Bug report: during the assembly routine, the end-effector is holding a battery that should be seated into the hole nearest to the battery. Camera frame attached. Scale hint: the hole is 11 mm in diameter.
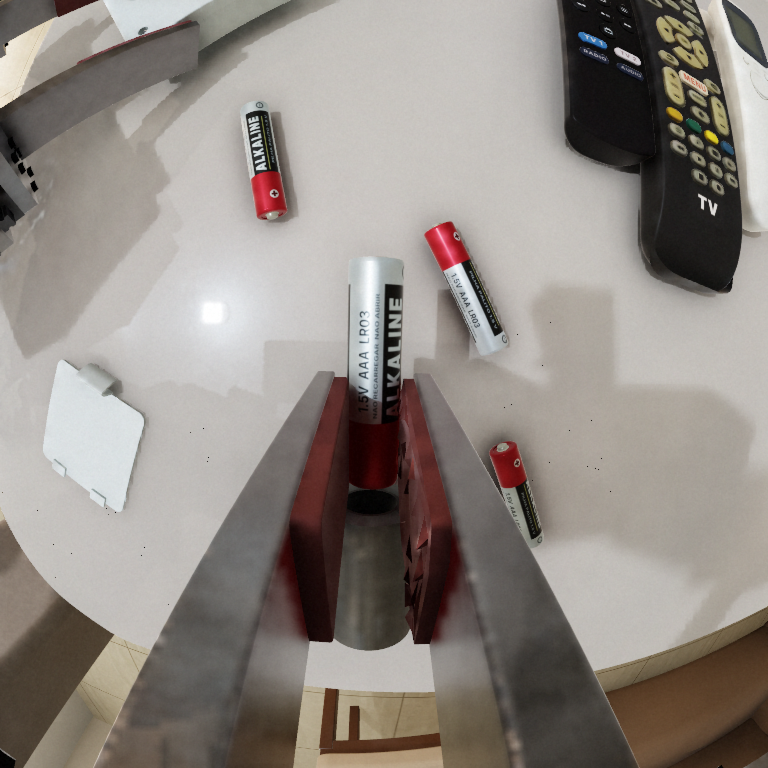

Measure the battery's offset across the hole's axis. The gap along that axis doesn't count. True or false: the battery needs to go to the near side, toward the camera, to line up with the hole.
True
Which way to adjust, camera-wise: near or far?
Near.
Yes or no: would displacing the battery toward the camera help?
Yes
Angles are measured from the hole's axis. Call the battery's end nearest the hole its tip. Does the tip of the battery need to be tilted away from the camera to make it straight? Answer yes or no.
no
